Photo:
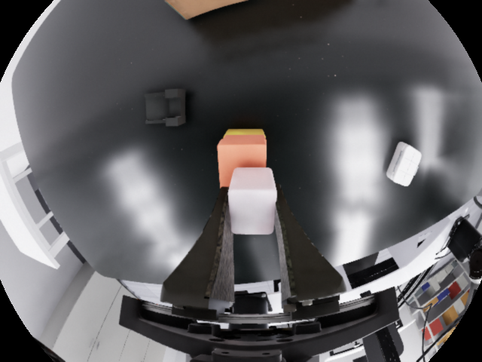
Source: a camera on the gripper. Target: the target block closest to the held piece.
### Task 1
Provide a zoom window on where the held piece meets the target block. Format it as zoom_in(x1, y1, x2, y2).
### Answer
zoom_in(180, 140, 310, 270)
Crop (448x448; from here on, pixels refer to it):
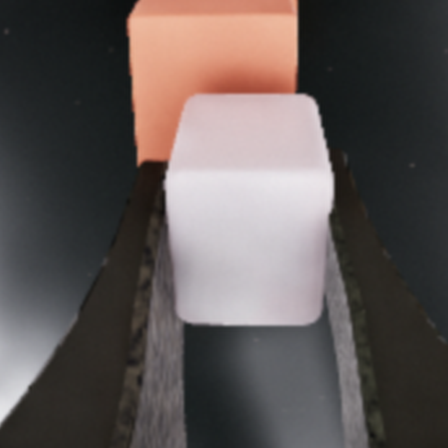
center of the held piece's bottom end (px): [250, 164]
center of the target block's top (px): [213, 97]
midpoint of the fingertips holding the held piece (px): [248, 185]
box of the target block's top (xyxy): [126, 13, 299, 174]
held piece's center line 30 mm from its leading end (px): [249, 252]
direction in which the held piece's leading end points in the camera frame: [0.07, -0.45, 0.89]
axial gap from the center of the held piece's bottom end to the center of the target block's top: 2.7 mm
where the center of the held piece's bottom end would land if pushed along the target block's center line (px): [250, 158]
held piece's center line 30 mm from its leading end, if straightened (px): [253, 252]
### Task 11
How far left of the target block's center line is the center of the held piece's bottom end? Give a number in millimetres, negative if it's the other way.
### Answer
-7.8
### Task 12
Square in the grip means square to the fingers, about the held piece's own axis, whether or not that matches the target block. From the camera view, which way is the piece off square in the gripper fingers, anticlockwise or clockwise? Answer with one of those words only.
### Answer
clockwise
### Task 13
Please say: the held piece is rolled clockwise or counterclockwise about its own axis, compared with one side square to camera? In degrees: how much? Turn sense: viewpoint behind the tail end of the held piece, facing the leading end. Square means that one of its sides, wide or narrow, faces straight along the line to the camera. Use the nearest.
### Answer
counterclockwise, 1°
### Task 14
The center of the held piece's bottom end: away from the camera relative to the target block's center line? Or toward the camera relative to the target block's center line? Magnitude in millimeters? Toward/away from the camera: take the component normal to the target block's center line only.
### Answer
away, 13.6 mm
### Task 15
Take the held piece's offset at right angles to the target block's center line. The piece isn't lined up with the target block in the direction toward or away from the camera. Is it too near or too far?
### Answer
Too far
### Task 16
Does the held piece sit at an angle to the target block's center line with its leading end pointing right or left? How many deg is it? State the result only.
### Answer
right, 1°
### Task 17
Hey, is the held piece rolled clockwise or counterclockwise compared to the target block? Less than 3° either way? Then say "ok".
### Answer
ok
